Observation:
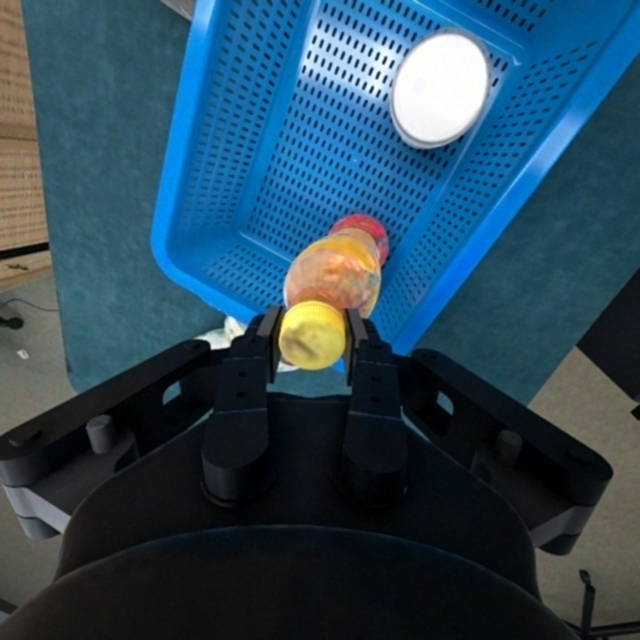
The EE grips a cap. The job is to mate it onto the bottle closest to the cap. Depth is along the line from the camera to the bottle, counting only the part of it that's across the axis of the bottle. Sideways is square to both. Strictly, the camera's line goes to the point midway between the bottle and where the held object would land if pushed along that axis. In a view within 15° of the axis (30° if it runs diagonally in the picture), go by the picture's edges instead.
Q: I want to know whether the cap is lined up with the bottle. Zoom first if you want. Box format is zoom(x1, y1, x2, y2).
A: zoom(240, 240, 380, 380)
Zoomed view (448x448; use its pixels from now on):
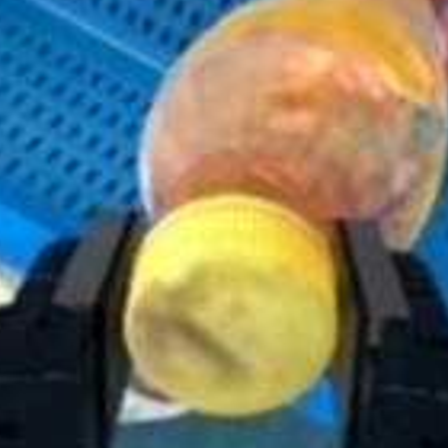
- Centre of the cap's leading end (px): [234, 283]
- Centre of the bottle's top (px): [231, 257]
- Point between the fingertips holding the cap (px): [233, 288]
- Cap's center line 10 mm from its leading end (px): [232, 322]
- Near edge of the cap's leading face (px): [278, 203]
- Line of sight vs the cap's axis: 33°
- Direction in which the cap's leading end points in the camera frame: [0.00, -0.52, 0.85]
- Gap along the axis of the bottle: 21.5 mm
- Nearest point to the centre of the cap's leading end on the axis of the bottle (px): [199, 315]

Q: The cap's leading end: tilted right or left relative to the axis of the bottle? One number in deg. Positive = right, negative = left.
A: -14

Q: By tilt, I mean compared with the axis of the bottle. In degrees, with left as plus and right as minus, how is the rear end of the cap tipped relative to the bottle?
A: -14°

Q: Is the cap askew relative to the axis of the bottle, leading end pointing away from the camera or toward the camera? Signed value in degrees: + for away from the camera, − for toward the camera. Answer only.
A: -1

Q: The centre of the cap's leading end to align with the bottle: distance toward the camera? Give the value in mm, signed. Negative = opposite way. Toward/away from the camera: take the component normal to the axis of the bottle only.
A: -7.9

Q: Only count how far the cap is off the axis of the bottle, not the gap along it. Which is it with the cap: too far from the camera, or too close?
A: Too close to the camera, 7.9 mm.
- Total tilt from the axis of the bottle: 14°
